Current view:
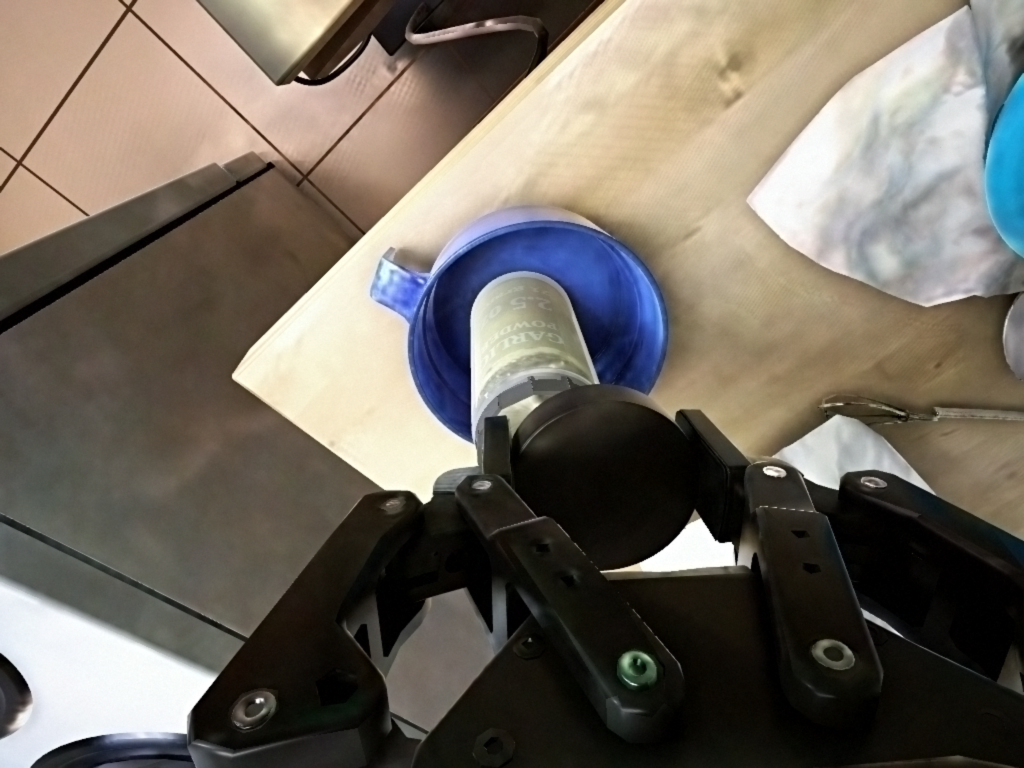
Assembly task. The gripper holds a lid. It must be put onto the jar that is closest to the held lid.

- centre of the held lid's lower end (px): [595, 467]
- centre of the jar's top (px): [545, 449]
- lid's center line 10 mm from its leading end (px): [603, 485]
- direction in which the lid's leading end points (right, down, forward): [-0.06, -0.33, 0.94]
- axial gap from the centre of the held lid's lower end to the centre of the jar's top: 24.0 mm
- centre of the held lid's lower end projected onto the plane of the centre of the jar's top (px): [580, 420]
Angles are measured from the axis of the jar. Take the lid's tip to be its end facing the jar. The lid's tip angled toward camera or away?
away
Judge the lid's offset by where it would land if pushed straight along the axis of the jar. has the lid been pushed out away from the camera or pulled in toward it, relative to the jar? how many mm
pulled in toward the camera, 7.8 mm
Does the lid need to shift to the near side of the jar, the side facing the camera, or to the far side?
far
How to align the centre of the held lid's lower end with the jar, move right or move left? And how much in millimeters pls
13.4 mm left
